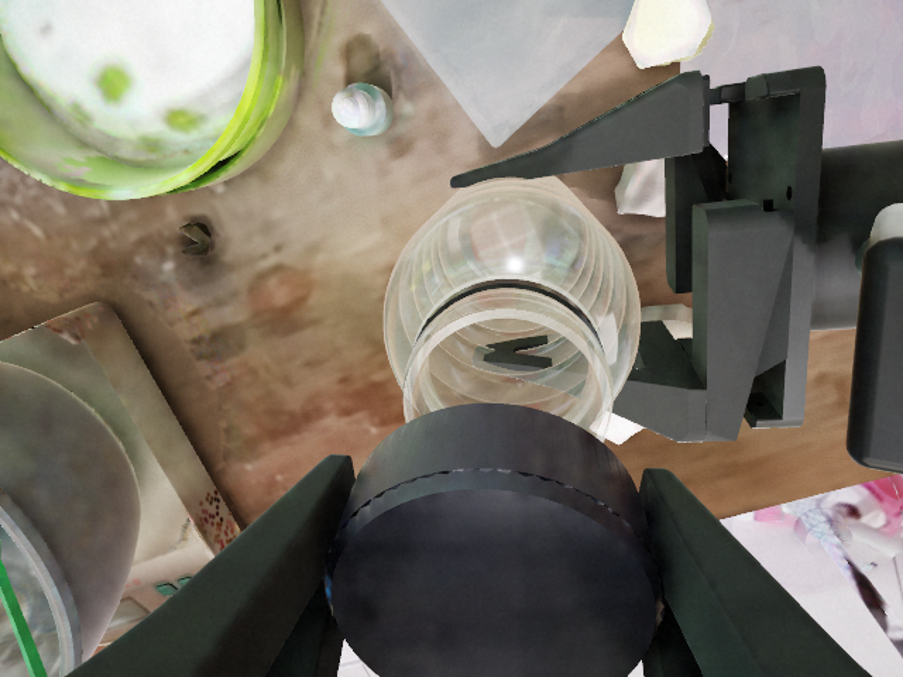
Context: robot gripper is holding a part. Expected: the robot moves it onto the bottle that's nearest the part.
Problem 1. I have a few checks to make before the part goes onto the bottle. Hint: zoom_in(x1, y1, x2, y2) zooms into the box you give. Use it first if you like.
zoom_in(170, 187, 660, 677)
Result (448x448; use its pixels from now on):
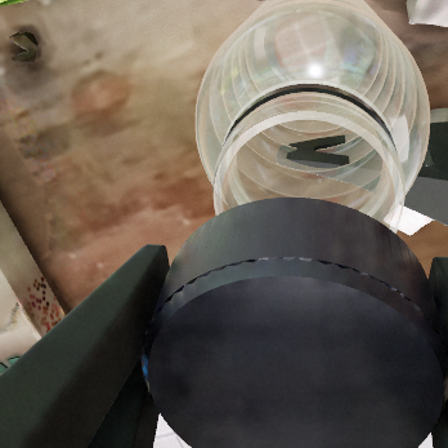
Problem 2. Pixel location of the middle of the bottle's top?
[307, 202]
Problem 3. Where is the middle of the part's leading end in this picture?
[295, 310]
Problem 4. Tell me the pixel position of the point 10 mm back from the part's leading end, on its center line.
[292, 366]
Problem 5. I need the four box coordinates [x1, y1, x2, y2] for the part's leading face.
[165, 196, 432, 402]
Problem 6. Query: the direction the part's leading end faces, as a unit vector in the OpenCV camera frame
[0.10, -0.43, 0.90]
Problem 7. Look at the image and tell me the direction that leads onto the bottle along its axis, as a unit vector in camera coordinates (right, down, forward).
[0.10, -0.33, 0.94]
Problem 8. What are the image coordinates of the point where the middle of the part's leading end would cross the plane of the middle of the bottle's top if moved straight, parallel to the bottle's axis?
[300, 219]
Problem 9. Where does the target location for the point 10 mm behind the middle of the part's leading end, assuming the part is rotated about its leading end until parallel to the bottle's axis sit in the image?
[293, 359]
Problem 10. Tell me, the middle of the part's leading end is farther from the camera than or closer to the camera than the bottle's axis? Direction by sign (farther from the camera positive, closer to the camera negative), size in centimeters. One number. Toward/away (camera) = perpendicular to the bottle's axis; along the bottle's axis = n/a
0.37
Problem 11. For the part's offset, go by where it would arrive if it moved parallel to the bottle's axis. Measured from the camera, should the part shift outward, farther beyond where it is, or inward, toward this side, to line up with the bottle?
Inward
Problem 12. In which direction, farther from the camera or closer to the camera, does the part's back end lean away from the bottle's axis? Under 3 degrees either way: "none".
farther
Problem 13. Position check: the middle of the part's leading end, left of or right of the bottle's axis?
left
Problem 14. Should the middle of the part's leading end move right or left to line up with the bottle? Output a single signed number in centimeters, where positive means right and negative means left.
0.11
